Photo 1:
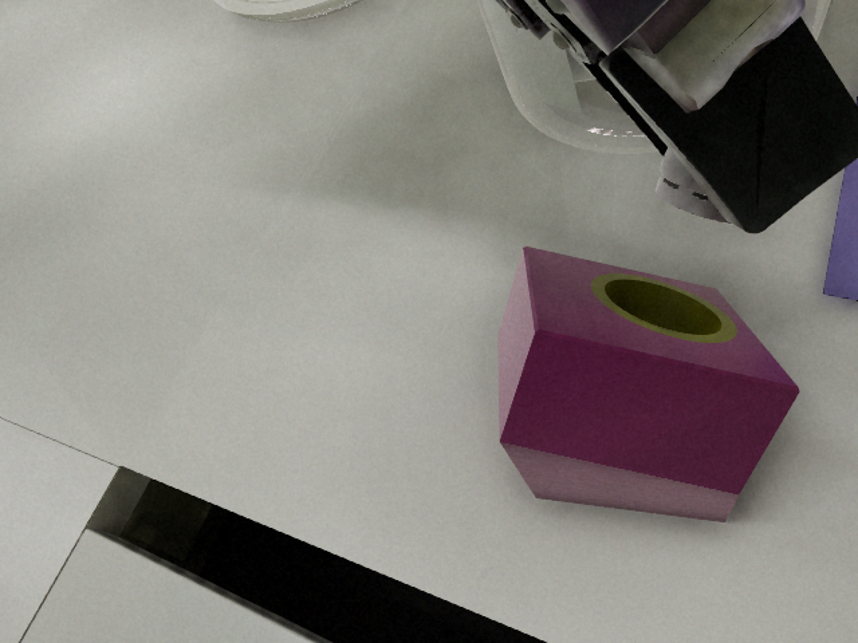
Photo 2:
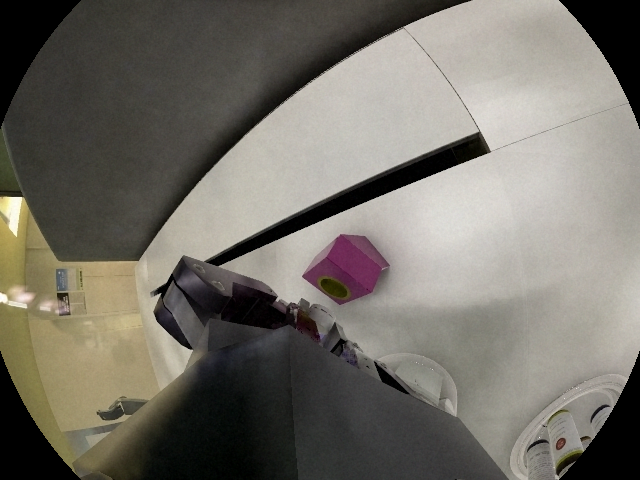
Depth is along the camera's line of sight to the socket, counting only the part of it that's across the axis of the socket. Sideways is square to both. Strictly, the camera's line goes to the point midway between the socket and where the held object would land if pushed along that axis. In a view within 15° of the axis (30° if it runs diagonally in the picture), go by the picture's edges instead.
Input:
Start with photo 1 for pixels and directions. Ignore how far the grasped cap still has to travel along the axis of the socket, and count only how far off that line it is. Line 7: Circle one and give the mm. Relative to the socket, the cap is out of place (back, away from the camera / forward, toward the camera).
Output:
Back, away from the camera, 3.2 mm
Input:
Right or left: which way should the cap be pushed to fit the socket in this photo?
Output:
It should be pushed to the left.
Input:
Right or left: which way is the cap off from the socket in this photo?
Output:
It's off to the right.
